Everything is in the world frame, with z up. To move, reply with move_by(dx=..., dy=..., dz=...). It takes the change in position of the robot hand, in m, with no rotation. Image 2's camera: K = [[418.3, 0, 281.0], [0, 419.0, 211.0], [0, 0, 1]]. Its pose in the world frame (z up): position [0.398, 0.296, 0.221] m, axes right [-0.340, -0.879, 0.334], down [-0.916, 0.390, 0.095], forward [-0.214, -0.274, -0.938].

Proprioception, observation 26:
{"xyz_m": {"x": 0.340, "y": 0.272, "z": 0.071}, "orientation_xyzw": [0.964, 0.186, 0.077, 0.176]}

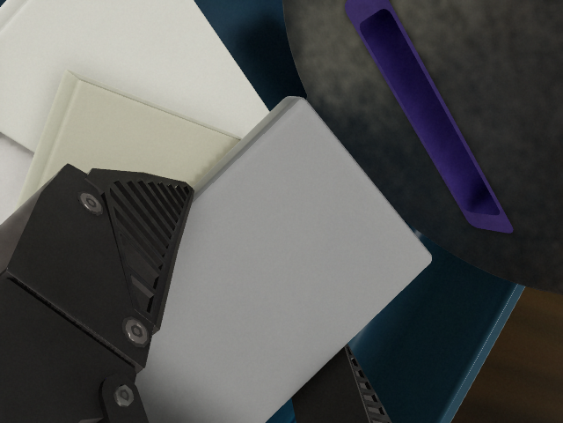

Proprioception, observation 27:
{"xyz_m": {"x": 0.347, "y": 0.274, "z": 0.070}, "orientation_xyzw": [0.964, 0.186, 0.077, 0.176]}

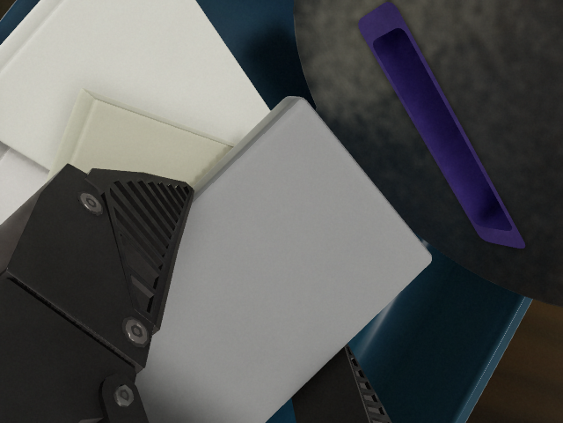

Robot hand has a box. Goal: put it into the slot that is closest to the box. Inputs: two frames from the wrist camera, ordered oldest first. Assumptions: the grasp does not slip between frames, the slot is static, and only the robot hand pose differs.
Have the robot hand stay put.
move_by(dx=0.000, dy=0.000, dz=0.000)
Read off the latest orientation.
[0.964, 0.186, 0.077, 0.176]
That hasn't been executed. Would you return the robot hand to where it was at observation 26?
move_by(dx=-0.007, dy=-0.002, dz=0.001)
